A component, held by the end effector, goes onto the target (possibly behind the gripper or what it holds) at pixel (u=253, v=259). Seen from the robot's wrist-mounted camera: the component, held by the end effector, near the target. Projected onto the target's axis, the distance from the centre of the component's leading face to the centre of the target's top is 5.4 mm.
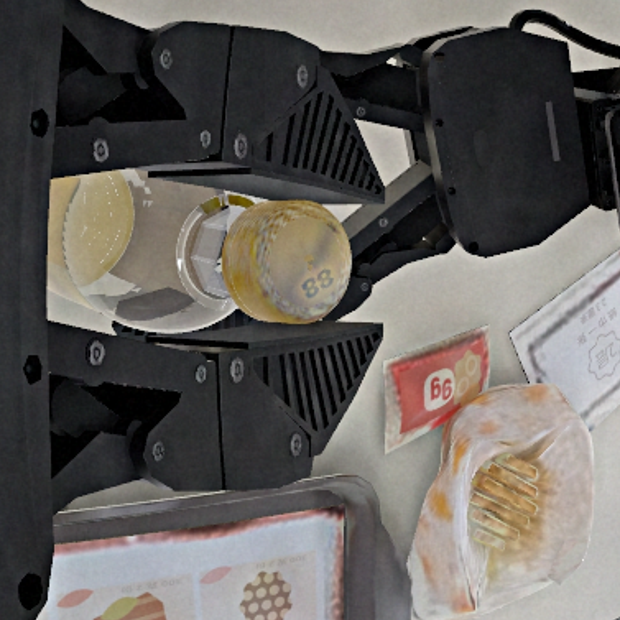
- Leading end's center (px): [270, 261]
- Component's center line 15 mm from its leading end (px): [302, 262]
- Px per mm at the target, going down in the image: 3.9
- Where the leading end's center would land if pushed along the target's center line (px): [260, 259]
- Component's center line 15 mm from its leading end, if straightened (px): [301, 267]
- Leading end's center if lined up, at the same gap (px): [263, 261]

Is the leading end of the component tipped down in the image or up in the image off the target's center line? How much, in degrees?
Down, 5 degrees

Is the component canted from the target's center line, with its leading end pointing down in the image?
Yes

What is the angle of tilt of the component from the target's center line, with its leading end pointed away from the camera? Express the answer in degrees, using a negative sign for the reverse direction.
-1

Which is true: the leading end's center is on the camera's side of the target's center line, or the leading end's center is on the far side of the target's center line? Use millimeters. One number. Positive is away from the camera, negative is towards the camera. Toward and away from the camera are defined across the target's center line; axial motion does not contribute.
2

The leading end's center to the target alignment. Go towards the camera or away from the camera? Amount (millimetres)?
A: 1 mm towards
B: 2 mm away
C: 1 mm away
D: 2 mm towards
D
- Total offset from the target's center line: 2 mm
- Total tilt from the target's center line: 5 degrees
